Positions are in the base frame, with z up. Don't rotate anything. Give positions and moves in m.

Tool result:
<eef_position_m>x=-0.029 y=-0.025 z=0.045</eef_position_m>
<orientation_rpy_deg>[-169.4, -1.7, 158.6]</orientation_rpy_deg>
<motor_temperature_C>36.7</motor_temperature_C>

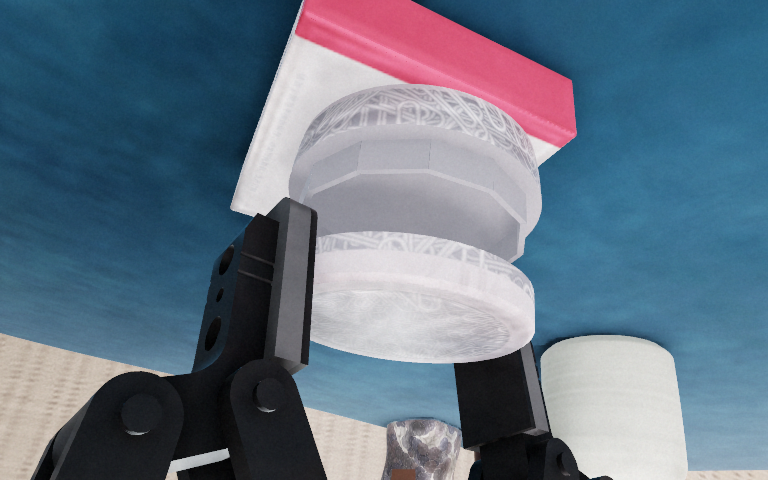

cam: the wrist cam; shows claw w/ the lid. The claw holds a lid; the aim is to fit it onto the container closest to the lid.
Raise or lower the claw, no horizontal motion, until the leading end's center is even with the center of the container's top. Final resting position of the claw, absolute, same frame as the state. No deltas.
x=-0.029 y=-0.025 z=0.035
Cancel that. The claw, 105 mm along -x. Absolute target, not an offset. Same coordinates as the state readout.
x=-0.134 y=-0.025 z=0.045
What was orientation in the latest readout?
[-169.4, -1.7, 158.6]
